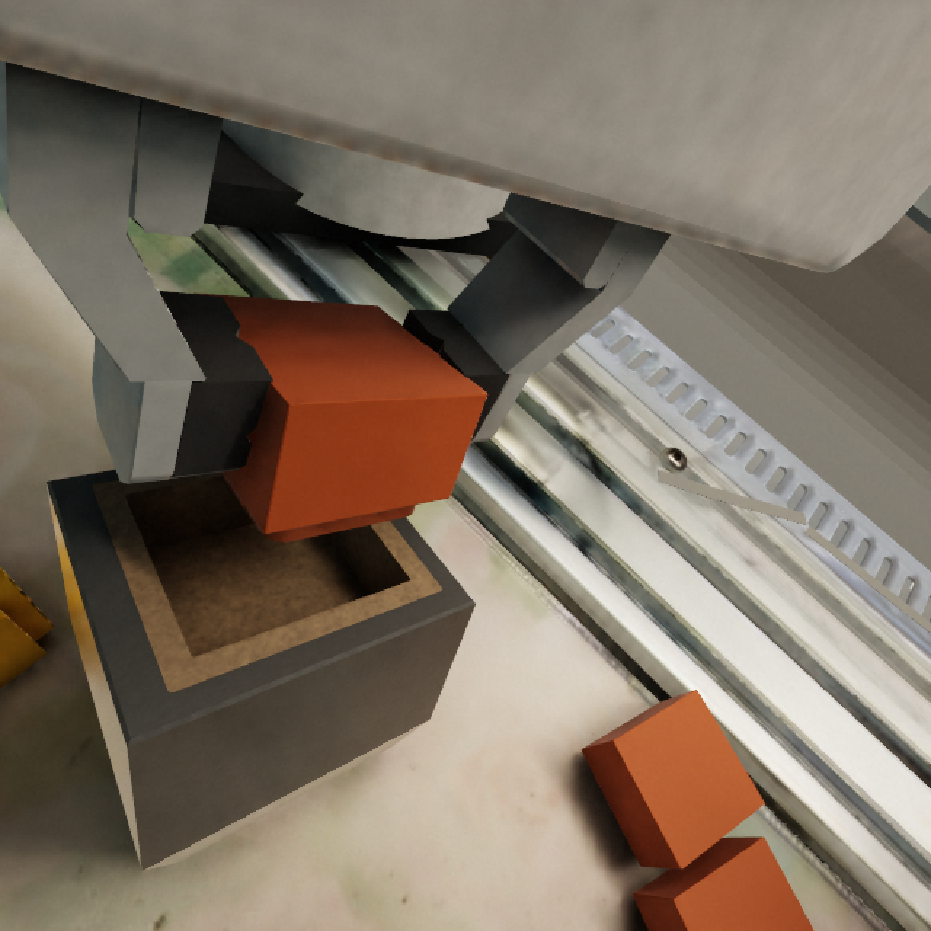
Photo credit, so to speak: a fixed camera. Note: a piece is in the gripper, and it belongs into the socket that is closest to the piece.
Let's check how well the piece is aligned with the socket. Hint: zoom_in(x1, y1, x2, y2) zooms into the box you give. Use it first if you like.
zoom_in(20, 290, 570, 840)
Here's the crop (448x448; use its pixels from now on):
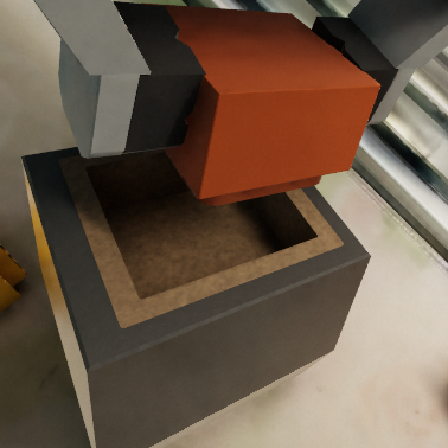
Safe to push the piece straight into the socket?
Not yet. Tilt the piece's rear end 4 degrees to the left and 5 degrees toward the viewer, pivoting on its leading end. Shift the piece 5.8 mm to the left. Then push it straight in.
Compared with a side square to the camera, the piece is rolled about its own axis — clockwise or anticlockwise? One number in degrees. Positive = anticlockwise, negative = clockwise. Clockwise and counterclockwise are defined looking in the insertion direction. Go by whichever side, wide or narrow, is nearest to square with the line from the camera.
34
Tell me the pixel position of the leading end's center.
(237,155)
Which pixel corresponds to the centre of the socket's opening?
(202,202)
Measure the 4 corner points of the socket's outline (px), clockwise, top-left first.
(84,167), (243,136), (318,236), (139,300)
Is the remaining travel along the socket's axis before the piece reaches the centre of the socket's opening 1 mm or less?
no
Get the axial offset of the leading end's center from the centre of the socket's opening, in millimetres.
13.3
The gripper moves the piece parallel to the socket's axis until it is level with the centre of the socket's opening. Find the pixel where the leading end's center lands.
(230,202)
